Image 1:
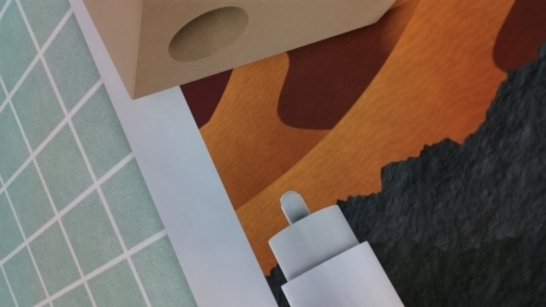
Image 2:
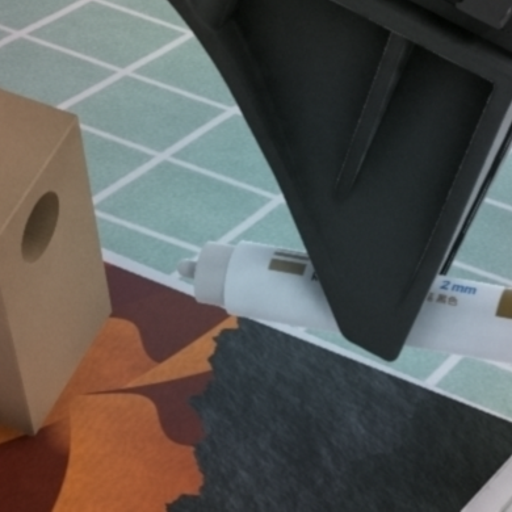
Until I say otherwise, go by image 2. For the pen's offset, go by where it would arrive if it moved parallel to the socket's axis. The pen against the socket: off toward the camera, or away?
toward the camera
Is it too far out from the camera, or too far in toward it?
Too far in toward the camera, 0.9 mm.
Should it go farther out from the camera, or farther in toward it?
Farther out from the camera, 0.9 mm.
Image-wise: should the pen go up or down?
Down
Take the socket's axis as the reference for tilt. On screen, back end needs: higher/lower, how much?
Lower, 9°
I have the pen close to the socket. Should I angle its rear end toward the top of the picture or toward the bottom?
Bottom
